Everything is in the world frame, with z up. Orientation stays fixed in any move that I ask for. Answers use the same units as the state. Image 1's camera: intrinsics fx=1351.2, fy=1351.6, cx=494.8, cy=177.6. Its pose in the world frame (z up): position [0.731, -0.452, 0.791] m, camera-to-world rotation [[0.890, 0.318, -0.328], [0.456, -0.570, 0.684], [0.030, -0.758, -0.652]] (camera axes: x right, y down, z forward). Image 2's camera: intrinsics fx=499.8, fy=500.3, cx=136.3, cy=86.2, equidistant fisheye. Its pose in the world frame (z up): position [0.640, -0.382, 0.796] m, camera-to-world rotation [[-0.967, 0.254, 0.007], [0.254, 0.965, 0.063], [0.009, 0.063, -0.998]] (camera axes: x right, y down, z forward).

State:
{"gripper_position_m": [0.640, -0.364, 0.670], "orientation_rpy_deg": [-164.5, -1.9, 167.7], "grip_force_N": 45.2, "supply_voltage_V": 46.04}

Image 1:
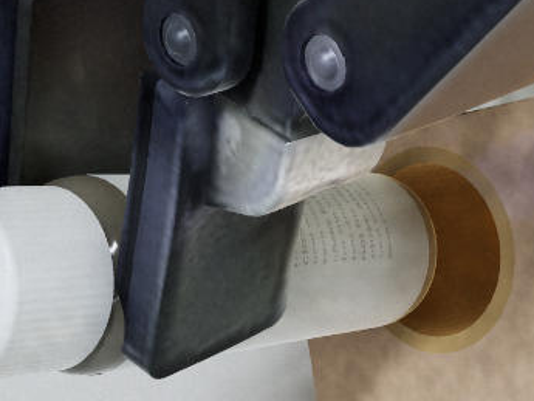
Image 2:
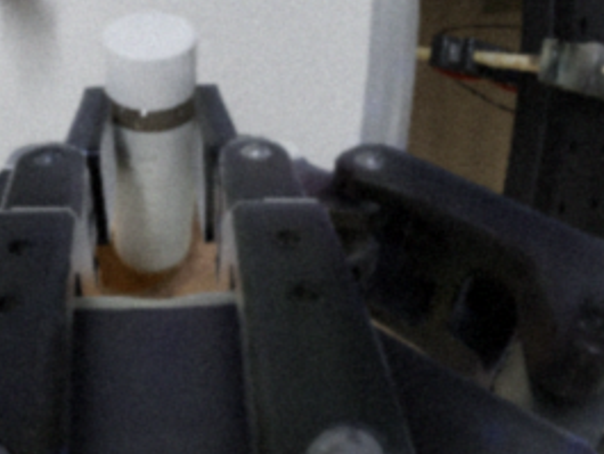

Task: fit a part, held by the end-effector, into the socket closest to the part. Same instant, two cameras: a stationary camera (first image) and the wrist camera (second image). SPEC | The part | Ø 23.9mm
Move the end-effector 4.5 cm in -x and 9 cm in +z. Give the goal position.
[0.595, -0.364, 0.760]
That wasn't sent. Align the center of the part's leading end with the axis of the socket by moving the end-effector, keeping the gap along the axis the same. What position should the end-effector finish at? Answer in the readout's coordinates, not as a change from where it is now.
[0.648, -0.364, 0.673]
